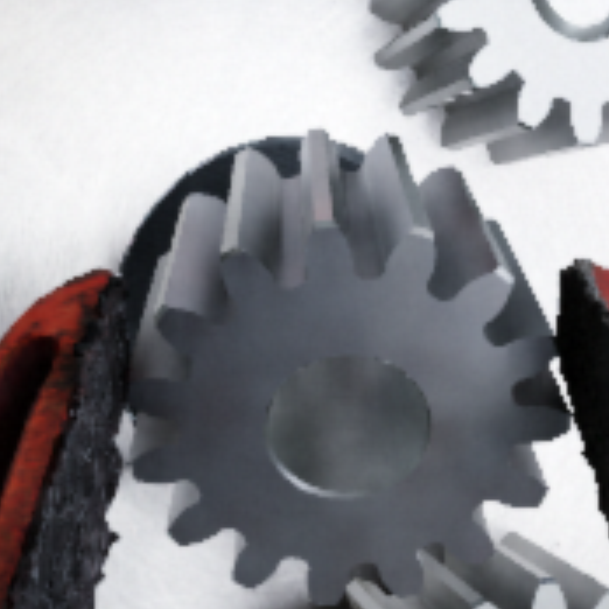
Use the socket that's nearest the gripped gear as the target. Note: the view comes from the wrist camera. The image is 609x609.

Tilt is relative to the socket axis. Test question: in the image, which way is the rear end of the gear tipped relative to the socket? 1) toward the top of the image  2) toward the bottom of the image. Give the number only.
2
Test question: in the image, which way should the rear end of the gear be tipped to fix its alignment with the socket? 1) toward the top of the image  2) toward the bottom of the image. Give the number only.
1
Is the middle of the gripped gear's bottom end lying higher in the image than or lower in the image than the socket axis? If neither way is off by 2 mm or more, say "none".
higher
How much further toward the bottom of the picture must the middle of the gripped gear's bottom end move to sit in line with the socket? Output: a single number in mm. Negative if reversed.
4.1
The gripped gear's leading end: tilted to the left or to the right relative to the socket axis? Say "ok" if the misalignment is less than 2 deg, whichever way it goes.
right
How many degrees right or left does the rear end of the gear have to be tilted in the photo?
11.5° right.
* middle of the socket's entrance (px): (298,318)
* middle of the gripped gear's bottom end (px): (334,292)
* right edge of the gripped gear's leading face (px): (507,308)
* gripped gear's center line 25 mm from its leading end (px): (347,426)
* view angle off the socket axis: 14.3 deg
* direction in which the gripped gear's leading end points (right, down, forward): [-0.03, -0.28, 0.96]
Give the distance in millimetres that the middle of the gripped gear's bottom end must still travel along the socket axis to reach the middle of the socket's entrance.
Unclear from nearly end-on: about 14 to 28 mm. A look from the side would settle it.
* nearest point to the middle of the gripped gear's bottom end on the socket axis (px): (337,327)
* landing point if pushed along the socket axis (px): (296,288)
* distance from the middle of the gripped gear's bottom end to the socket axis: 4.1 mm
